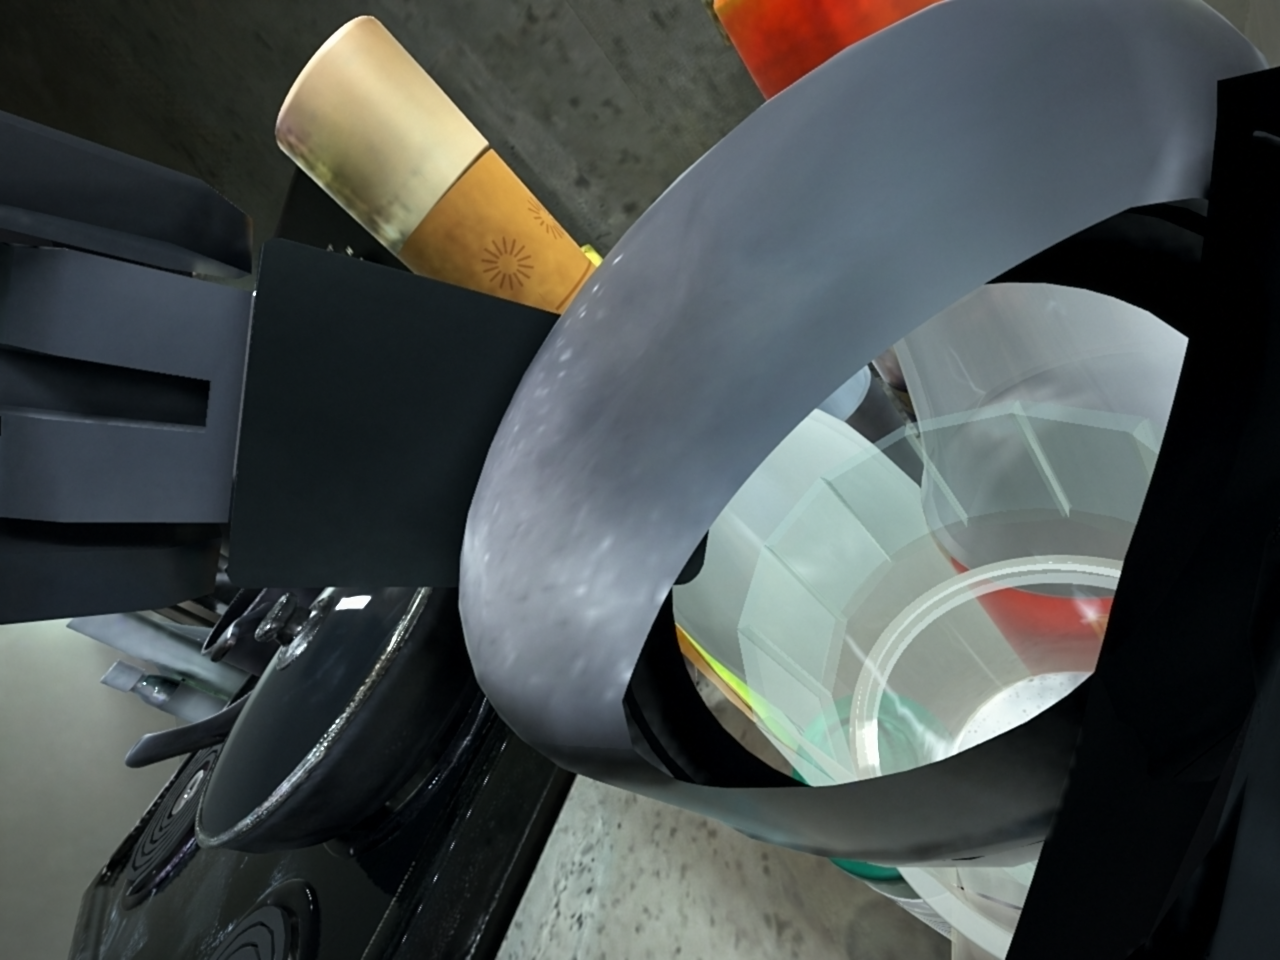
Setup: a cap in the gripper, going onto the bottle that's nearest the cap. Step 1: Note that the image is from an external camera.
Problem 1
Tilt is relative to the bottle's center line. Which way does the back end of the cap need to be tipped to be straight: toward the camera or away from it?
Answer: The back end needs to be tipped away from the camera.

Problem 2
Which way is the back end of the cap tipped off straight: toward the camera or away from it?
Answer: The back end is tipped toward the camera.

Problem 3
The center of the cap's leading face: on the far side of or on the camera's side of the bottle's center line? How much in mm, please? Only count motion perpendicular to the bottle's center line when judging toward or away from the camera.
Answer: Far side, 0.2 mm

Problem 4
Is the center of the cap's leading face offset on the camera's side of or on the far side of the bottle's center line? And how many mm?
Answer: Far side, 0.2 mm

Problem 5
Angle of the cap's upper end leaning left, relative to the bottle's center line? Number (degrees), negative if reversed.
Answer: 6

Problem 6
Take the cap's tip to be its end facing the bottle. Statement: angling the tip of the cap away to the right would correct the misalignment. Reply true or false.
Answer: false
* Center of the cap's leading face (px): [868, 501]
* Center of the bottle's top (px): [937, 581]
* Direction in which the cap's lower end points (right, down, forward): [0.71, 0.48, 0.51]
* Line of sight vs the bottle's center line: 37°
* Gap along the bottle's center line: 10.0 mm
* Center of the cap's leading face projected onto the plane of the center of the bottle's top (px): [931, 581]
